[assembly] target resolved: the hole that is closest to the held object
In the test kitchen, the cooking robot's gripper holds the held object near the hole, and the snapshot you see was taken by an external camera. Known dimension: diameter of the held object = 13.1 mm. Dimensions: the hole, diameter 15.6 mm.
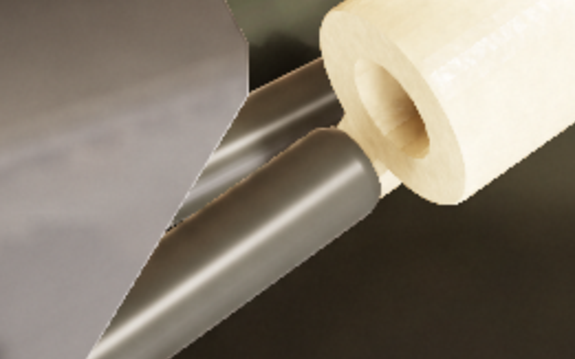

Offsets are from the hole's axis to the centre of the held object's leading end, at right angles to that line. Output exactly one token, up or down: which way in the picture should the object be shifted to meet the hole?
up
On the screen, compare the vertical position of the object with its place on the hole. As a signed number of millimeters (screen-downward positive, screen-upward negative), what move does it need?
-3.1 mm
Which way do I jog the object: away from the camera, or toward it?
toward
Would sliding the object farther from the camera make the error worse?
Yes
